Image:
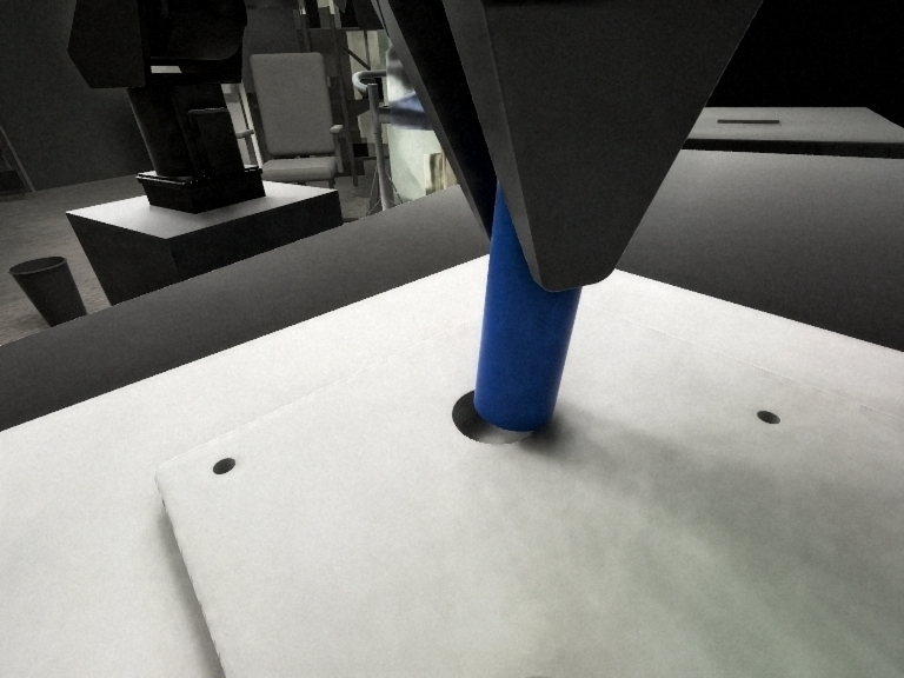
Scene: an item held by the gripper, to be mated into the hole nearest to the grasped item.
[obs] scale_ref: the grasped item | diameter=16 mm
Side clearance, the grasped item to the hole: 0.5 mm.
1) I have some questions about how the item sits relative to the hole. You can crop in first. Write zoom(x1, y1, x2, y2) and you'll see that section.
zoom(370, 210, 640, 480)
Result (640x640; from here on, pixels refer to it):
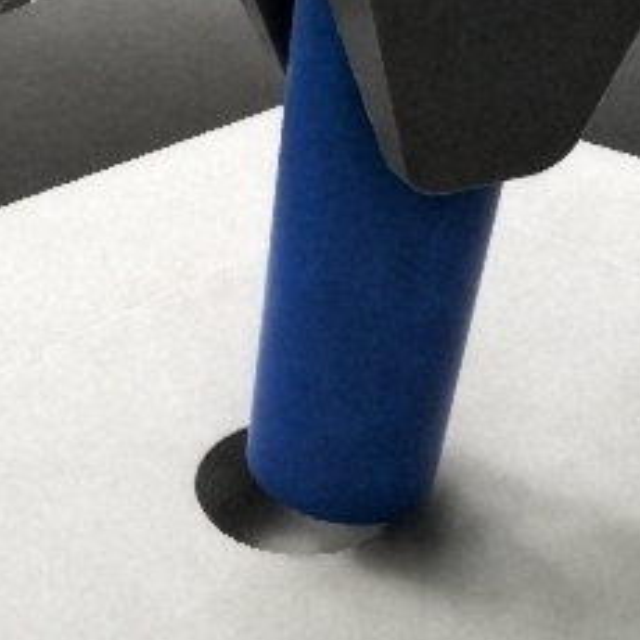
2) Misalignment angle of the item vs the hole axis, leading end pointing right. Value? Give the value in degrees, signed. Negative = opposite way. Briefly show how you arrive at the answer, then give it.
Leading end at [339, 465]
20 mm back along its center line: [373, 258]
If it were straight, that would be at [350, 259]
The difference has a component of 24.1 px right
At about 13.39 px/mm, that's 24.1 / 13.39 = 1.8 mm
Its tail end leans asin(1.8 / 20) = 5° that way, so its leading end points left
Answer: -5
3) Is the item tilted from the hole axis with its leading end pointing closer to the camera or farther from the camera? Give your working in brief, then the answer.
Leading end at [339, 465]
20 mm back along its center line: [373, 258]
If it were straight, that would be at [350, 259]
The difference has a component of 3.6 px farther from the camera
At about 6.32 px/mm, that's 3.6 / 6.32 = 0.6 mm
Its tail end leans asin(0.6 / 20) = 2° that way, so its leading end points closer to the camera
Answer: Closer
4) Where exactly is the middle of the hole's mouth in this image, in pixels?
[296, 481]
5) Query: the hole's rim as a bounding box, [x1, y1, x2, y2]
[196, 419, 399, 553]
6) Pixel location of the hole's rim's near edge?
[291, 554]
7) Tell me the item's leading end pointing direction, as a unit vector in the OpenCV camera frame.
[-0.06, 0.86, 0.50]
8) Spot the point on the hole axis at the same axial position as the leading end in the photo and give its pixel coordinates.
[296, 471]
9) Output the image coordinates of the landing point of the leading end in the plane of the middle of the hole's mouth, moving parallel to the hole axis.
[338, 474]
